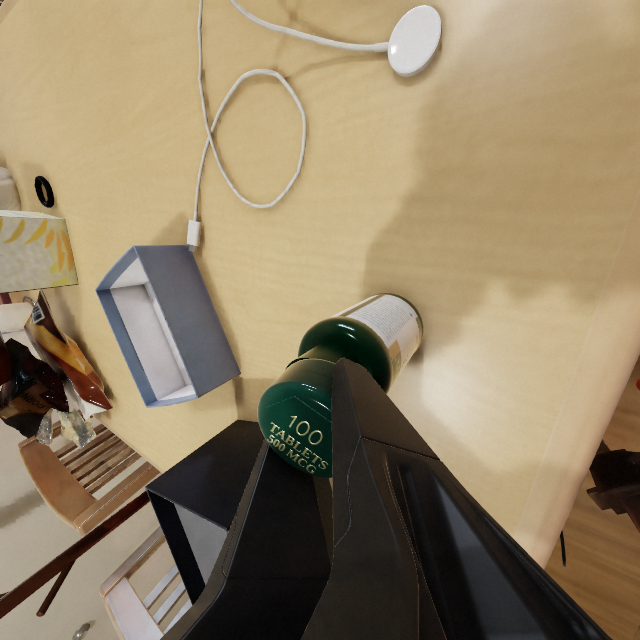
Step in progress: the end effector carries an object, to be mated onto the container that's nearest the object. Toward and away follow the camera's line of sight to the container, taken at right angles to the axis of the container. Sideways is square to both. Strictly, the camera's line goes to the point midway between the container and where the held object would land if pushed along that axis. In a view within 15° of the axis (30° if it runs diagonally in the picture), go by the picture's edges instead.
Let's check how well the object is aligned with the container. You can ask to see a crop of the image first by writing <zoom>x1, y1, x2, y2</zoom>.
<zoom>230, 300, 440, 510</zoom>
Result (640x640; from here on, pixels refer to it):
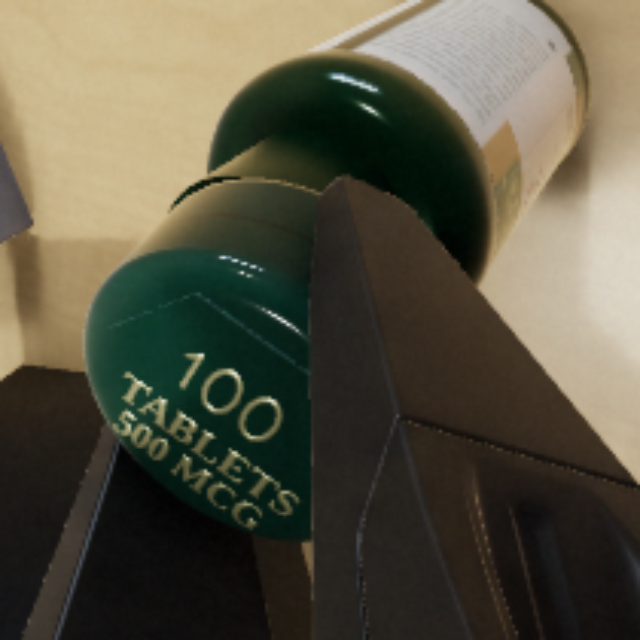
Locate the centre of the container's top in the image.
[249, 281]
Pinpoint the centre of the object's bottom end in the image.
[287, 311]
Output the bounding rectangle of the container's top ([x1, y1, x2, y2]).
[161, 176, 351, 383]
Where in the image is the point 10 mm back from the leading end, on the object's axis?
[256, 365]
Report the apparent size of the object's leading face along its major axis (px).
314
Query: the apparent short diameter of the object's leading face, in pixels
225
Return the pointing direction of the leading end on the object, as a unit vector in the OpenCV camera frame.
[0.38, -0.37, 0.85]
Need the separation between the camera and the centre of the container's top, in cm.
11.6 cm
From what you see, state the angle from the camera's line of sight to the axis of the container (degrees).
45
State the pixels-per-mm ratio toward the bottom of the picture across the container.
7.4
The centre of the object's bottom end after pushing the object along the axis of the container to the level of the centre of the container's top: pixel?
[303, 295]
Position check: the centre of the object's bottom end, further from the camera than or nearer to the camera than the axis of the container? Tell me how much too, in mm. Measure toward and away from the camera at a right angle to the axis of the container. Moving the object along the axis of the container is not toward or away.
6.0 mm nearer
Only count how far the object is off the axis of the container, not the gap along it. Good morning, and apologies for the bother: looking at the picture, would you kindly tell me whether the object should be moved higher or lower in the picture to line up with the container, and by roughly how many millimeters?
Higher, by 6.3 mm
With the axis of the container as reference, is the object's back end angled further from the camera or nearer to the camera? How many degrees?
1° nearer
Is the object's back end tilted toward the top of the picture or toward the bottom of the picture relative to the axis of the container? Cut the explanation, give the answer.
down
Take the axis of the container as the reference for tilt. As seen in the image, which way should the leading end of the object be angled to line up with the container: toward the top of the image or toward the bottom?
bottom
